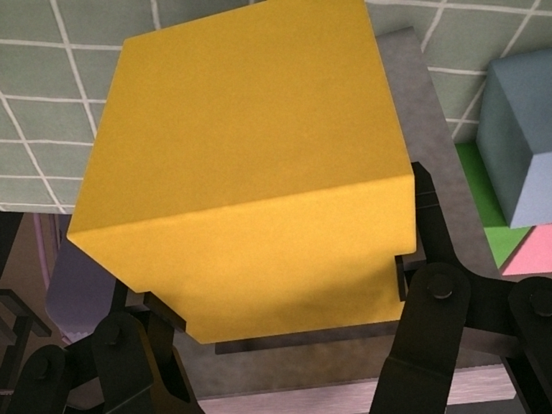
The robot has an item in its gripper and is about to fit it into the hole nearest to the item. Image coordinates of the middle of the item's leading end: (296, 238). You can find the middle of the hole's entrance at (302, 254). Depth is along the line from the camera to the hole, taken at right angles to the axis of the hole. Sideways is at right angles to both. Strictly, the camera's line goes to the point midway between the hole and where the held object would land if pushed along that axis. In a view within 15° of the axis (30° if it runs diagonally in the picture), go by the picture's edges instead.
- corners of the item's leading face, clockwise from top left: (210, 182), (377, 147), (418, 318), (200, 347)
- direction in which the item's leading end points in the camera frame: [0.26, 0.56, 0.79]
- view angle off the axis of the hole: 31 deg
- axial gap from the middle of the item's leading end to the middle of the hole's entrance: 19.0 mm
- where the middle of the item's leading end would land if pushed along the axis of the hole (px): (309, 261)
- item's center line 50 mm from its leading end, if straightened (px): (246, 151)
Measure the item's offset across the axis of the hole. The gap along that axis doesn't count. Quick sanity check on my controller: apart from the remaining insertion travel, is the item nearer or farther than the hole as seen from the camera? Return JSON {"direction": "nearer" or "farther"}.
{"direction": "nearer"}
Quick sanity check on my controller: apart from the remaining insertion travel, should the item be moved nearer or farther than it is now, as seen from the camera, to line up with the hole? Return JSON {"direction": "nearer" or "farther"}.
{"direction": "farther"}
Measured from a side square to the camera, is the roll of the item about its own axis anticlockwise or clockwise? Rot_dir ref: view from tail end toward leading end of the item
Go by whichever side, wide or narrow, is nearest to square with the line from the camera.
clockwise
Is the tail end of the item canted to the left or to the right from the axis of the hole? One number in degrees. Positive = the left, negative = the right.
-3
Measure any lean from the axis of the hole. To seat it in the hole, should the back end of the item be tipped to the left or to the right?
left
